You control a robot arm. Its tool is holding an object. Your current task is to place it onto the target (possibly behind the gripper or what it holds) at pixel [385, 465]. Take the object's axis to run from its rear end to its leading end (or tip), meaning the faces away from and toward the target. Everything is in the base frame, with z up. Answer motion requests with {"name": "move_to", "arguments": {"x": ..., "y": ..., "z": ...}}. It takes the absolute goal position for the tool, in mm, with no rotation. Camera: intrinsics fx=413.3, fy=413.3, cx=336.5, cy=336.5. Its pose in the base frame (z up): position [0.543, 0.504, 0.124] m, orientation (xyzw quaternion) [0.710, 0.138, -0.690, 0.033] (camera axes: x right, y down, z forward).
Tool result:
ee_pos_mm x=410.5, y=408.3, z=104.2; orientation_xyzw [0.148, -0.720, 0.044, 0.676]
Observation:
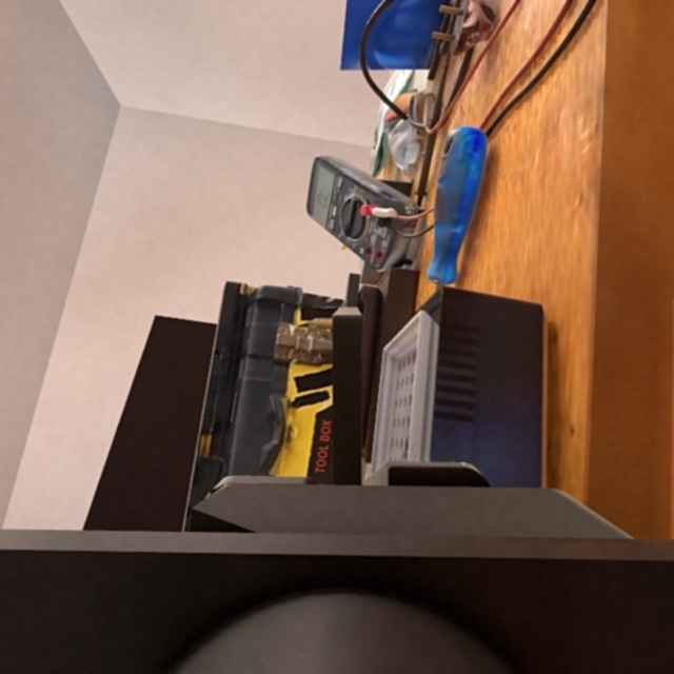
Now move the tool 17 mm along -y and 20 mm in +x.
{"name": "move_to", "arguments": {"x": 430.5, "y": 391.3, "z": 104.2}}
